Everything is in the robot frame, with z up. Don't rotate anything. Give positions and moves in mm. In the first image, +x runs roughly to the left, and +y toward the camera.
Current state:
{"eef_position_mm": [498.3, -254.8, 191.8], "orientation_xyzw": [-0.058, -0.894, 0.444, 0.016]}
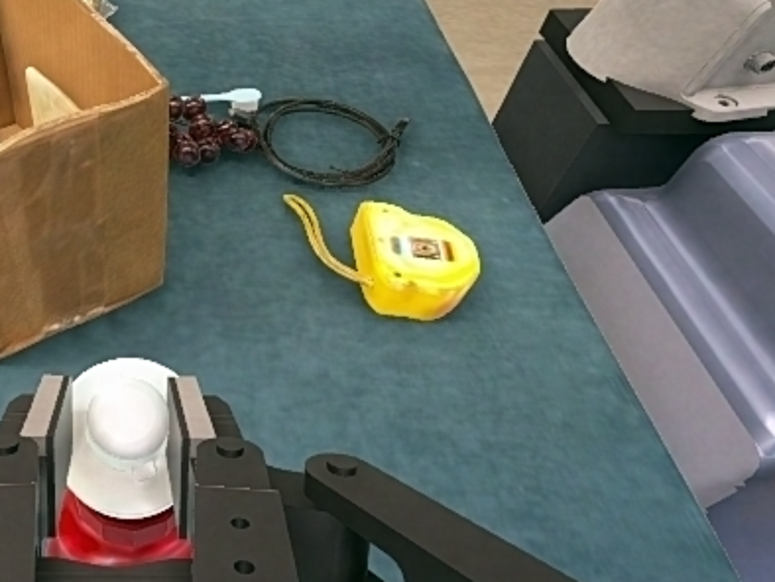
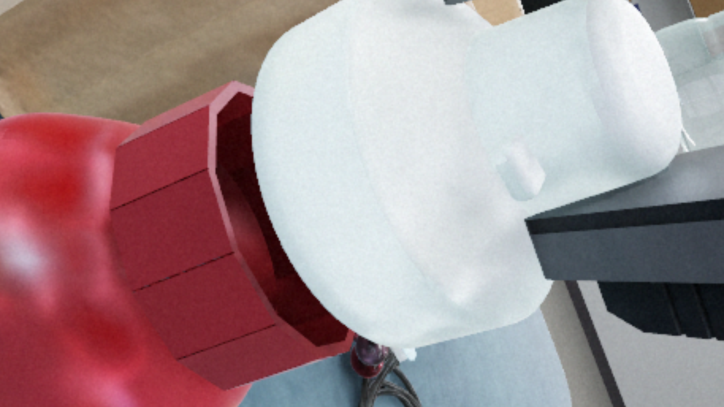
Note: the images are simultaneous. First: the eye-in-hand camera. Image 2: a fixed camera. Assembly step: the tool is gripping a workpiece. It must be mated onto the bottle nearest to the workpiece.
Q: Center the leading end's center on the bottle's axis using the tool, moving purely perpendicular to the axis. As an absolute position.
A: [498.4, -250.8, 191.8]
